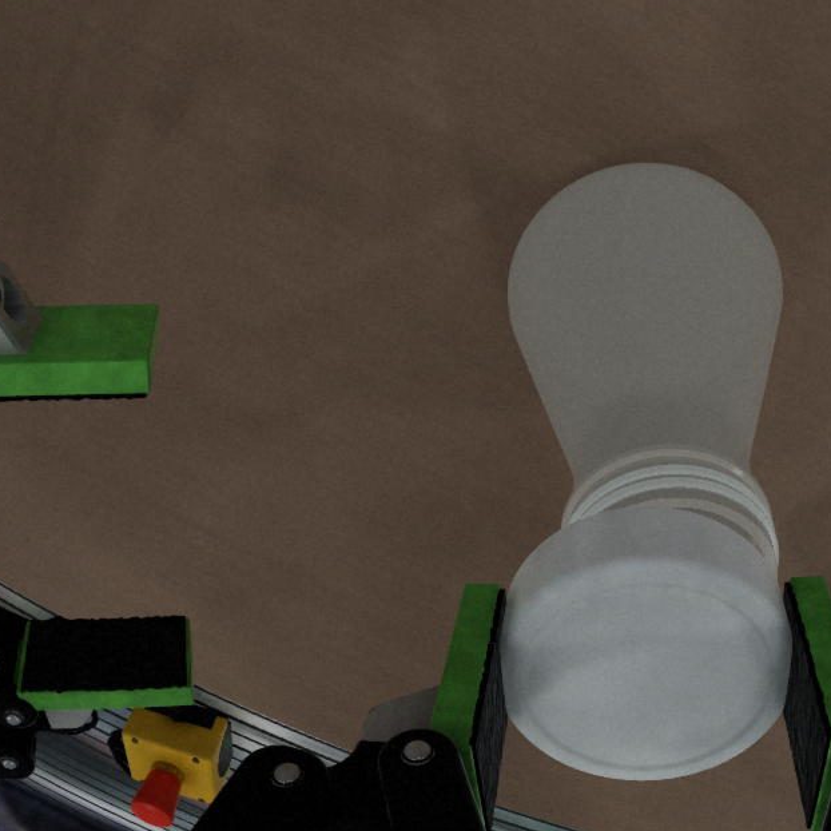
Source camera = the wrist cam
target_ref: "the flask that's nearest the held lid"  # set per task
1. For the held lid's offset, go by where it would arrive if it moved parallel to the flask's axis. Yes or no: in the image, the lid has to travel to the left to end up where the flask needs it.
No
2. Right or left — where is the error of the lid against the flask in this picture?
Left
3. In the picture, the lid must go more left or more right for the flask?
More right
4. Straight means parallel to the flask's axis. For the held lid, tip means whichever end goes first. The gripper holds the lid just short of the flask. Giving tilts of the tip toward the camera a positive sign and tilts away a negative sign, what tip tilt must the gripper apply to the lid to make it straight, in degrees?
+6°
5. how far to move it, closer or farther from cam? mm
farther, 4 mm
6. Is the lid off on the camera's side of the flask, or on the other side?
the camera's side
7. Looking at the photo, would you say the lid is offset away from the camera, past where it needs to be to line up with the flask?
No
